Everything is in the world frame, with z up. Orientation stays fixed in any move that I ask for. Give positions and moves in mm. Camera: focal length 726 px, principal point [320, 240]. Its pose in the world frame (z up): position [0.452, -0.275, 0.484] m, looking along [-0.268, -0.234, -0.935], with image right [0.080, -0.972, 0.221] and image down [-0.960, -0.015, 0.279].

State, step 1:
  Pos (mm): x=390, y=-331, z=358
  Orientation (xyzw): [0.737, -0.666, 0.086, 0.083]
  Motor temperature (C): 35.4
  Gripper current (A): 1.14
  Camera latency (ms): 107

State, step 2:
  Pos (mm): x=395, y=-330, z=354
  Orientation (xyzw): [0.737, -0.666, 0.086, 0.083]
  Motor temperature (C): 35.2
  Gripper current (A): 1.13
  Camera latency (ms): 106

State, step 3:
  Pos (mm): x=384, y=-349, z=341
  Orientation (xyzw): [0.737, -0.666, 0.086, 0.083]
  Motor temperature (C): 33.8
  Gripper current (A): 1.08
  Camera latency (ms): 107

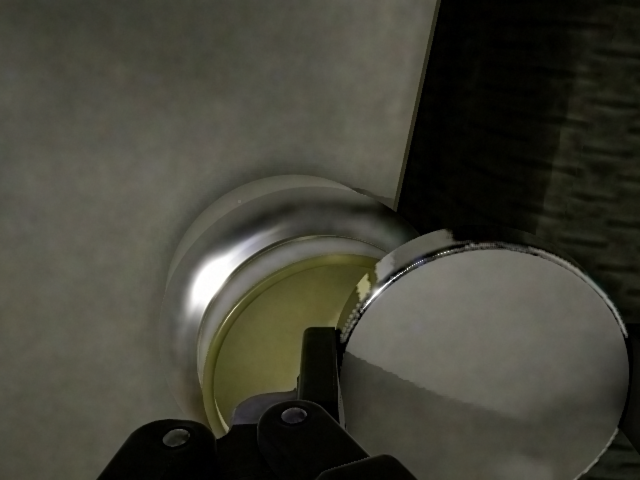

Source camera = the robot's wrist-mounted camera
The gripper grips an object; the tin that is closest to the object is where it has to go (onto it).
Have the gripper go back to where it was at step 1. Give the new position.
x=390, y=-331, z=358

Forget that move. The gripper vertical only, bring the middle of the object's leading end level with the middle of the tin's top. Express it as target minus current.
x=0, y=0, z=-10
